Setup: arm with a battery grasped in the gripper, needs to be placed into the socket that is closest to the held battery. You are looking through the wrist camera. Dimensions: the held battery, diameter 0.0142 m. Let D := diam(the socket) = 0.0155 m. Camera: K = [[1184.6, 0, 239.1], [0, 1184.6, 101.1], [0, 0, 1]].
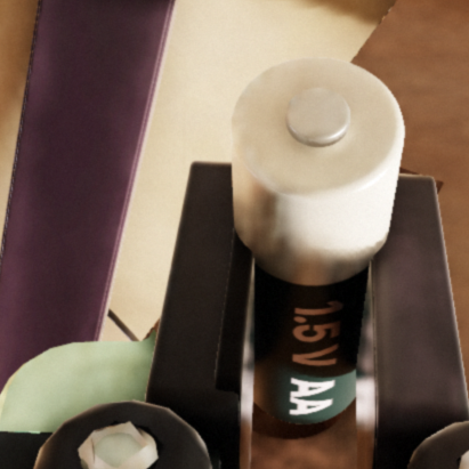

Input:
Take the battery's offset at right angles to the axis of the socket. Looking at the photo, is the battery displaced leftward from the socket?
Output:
No
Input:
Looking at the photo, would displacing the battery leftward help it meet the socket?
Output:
Yes
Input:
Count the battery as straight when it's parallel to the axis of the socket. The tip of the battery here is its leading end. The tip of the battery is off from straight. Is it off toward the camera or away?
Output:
away
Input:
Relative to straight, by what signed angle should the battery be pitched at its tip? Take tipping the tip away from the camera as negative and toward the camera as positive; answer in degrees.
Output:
+19°
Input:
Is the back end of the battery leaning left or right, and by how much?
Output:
Left, 2°
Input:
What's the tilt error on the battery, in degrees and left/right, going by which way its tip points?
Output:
2° right
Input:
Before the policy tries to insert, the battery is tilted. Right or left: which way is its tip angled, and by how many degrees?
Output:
Right, 2 degrees
